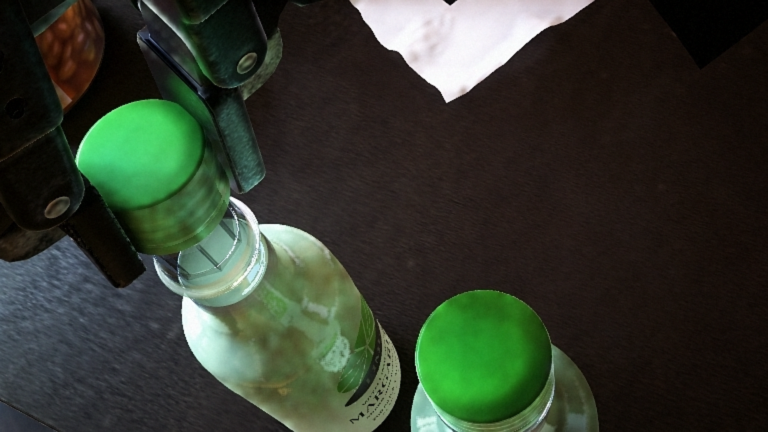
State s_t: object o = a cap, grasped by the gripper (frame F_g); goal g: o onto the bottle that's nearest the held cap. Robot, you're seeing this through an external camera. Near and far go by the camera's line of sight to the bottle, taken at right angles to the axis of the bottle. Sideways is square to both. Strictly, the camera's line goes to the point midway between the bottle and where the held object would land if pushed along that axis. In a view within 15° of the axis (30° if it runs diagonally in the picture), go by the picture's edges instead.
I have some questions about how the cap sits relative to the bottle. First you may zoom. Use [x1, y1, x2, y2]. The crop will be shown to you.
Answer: [90, 100, 310, 320]
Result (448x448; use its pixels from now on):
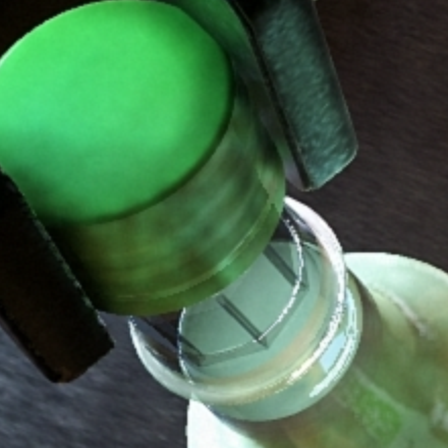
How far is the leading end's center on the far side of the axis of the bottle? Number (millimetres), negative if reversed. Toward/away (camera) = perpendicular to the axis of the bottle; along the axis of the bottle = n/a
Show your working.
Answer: Leading end at (161, 204), bottle at (176, 233)
Gap along the axis ≈ 9.0 mm
Pushed straight on, it lands at (194, 238)
Its miss has a component of 15.6 px towards the camera
Scale that way ≈ 8.21 px/mm
Offset = 15.6 / 8.21 = 1.9 mm
=> -1.9
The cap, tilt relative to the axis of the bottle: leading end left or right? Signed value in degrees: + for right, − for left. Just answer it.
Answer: -7
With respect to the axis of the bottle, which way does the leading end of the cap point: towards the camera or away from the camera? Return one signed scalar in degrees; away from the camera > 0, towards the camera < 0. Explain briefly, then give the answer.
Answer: Leading end at (161, 204)
10 mm back along its center line: (128, 150)
If it were straight, that would be at (120, 162)
The difference has a component of 4.2 px away from the camera
At about 8.78 px/mm, that's 4.2 / 8.78 = 0.5 mm
Its upper end leans asin(0.5 / 10) = 3° that way, so its leading end points towards the camera
=> -3
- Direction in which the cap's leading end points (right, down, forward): [0.11, 0.50, 0.86]
